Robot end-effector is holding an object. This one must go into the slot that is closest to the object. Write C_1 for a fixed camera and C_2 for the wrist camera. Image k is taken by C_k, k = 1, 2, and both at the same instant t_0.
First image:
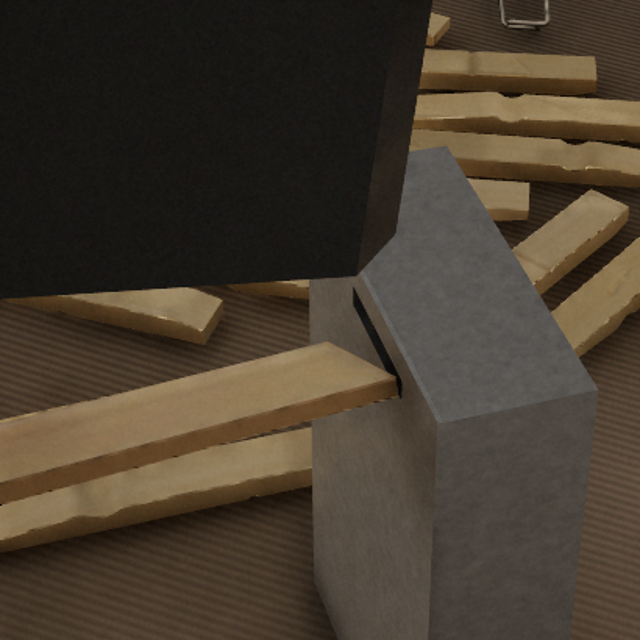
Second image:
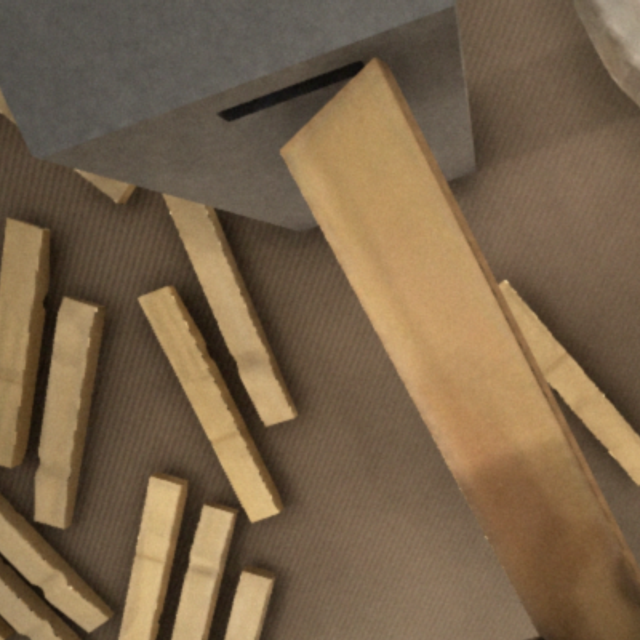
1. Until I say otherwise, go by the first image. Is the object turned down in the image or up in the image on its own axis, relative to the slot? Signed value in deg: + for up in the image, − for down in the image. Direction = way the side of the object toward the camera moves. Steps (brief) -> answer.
Across its leading end, its midline runs from [360, 358] to [362, 377]
Matched to the slot, that would run from [362, 360] to [361, 376]
So it's rolled about 23° up in the image
Answer: 23
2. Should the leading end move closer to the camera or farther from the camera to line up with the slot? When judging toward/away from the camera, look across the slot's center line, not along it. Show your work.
The first image: leading end at [361, 368], slot at [376, 341]
The second image: leading end at [330, 109], slot at [292, 92]
Let g be the gap along the axis, d the offset away from the first image's camera, and s the offset downward in the first image
s ≈ 2.8 mm
In the first image it looks 2.4 mm out along the axis: 0.97 g + 0.24 d = 2.4
In the second image it looks 3.8 mm across the axis (right is positive): -0.56 d + 0.83 s = 3.8
Solving: g = 3.1 mm, d = -2.6 mm
Answer: Farther
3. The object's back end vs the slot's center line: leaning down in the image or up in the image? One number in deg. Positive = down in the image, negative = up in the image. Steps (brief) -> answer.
Leading end at [361, 368]
30 mm back along its center line: [128, 429]
If it were straight, that would be at [116, 417]
The difference has a component of 13.7 px down in the image
At about 8.62 px/mm, that's 13.7 / 8.62 = 1.6 mm
Its back end leans asin(1.6 / 30) = 3° that way, so its leading end points up in the image
Answer: 3
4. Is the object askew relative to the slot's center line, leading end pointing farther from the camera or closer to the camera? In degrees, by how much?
10 deg farther
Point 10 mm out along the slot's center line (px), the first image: [298, 357]
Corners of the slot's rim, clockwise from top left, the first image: [353, 285], [402, 381], [401, 401], [353, 304]
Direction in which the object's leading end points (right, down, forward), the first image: [0.83, -0.24, 0.51]
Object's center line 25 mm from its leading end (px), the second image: [421, 285]
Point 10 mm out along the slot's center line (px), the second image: [321, 172]
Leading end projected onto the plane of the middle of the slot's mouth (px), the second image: [321, 83]
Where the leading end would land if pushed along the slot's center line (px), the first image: [386, 363]
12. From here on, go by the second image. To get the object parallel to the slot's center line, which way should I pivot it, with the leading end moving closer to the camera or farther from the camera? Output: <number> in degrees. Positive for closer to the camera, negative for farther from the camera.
6
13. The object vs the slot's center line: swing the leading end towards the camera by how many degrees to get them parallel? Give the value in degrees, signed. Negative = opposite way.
6
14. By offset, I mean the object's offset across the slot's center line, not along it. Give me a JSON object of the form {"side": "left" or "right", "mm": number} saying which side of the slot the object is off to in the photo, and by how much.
{"side": "right", "mm": 3.8}
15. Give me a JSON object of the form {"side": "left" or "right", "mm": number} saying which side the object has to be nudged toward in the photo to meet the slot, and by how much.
{"side": "left", "mm": 3.8}
